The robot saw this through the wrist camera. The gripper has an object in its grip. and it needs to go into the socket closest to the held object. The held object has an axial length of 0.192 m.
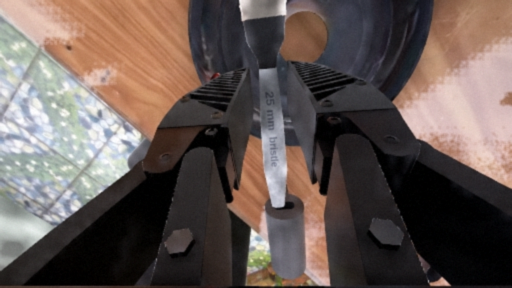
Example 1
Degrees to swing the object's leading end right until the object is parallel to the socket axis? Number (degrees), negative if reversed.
1

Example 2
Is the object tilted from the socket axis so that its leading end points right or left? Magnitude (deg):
Left, 1 degree

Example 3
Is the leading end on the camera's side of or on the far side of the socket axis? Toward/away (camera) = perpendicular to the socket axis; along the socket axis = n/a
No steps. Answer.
Camera's side

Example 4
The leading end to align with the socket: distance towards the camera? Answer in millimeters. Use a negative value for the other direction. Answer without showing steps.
-7.2

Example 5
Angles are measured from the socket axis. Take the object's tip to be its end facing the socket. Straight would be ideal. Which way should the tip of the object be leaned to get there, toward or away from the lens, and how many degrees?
Toward the lens, 2°

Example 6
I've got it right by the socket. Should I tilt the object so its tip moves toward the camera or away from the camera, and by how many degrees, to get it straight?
Tip toward the camera, 2°
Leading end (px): (278, 204)
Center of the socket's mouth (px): (284, 205)
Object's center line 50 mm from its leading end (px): (273, 142)
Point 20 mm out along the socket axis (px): (282, 183)
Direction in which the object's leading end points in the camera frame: [0.11, 0.90, 0.43]
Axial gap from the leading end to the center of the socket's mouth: 7.3 mm
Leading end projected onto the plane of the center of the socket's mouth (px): (278, 212)
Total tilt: 2 degrees
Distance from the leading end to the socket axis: 8.3 mm
